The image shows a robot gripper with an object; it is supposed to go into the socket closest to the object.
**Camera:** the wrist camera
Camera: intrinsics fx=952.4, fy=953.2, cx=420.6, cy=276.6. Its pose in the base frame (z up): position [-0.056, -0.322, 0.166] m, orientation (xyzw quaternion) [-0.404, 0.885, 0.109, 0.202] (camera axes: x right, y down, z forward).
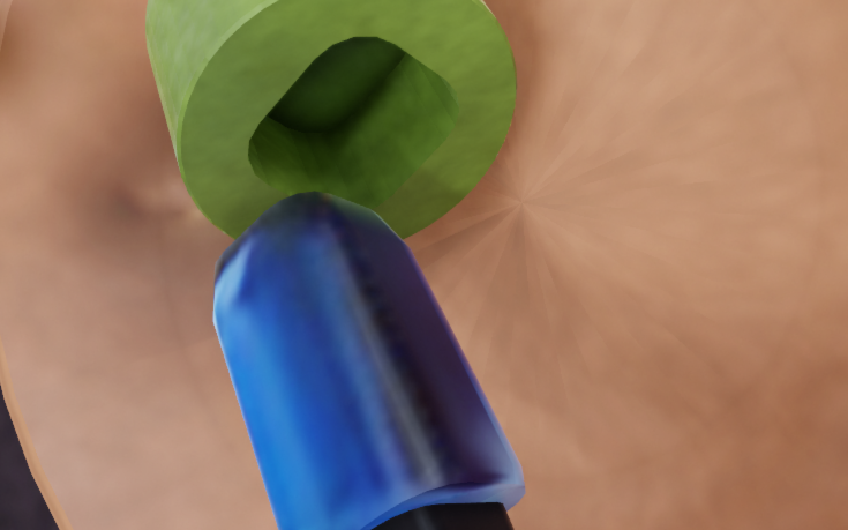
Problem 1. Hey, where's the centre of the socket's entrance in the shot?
(356, 133)
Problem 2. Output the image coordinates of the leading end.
(295, 237)
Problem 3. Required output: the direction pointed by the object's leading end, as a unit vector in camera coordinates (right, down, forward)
[-0.38, -0.79, 0.49]
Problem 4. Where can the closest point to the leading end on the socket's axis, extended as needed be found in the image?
(389, 201)
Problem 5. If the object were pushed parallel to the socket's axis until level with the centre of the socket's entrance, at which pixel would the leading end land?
(268, 166)
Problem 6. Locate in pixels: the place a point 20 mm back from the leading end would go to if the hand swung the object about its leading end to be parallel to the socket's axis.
(335, 348)
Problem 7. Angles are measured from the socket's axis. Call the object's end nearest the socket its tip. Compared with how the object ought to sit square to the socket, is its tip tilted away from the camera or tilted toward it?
Toward it
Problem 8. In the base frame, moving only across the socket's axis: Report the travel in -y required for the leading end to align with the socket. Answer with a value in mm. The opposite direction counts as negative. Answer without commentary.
11.3
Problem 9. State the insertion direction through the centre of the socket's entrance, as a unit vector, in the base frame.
[0.90, 0.00, -0.45]
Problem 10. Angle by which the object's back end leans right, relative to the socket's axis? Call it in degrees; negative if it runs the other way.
1
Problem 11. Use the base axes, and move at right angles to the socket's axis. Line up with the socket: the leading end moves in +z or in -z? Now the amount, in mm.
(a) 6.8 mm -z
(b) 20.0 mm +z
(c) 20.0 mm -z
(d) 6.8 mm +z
a
